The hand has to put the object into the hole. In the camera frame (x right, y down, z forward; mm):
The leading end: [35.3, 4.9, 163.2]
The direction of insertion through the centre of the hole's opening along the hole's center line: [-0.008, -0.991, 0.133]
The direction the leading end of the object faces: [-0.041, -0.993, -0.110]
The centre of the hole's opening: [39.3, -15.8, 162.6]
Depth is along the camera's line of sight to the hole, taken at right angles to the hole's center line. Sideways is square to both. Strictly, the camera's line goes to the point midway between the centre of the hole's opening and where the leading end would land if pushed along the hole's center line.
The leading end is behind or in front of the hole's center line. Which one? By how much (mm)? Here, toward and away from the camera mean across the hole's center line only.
2.3 mm behind

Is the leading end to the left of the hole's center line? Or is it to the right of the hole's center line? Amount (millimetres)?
4.8 mm left

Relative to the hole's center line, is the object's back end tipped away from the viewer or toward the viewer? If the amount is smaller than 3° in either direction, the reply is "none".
away

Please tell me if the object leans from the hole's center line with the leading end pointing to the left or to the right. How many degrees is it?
1° right
